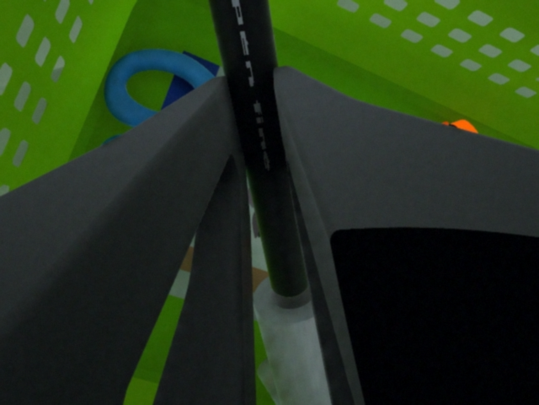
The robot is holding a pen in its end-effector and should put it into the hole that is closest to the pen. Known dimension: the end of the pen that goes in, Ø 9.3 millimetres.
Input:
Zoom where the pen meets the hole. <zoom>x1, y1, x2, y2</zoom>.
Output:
<zoom>210, 140, 410, 340</zoom>
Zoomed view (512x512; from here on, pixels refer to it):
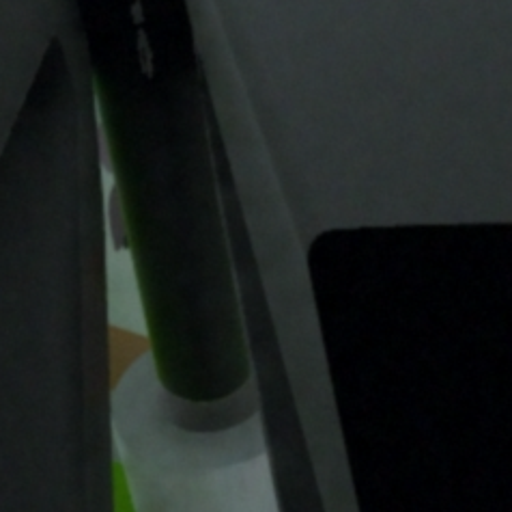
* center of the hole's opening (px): [212, 391]
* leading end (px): [206, 369]
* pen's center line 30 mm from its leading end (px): [157, 100]
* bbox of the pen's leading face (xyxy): [157, 334, 255, 407]
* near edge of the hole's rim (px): [220, 431]
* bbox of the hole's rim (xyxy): [156, 354, 268, 432]
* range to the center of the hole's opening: 10.6 cm
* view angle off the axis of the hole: 49 deg
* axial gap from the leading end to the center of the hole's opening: 0.0050 m
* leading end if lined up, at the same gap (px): [203, 352]
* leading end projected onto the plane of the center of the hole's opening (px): [214, 409]

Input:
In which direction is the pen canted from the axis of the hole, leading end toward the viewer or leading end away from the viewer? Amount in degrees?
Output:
away, 6 deg

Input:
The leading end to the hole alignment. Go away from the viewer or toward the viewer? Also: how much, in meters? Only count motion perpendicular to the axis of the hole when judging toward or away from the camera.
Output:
away, 0.0025 m

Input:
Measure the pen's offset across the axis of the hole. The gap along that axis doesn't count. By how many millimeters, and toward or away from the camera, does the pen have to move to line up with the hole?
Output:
2.5 mm away from the camera.

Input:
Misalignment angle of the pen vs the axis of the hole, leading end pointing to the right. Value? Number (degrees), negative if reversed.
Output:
-1
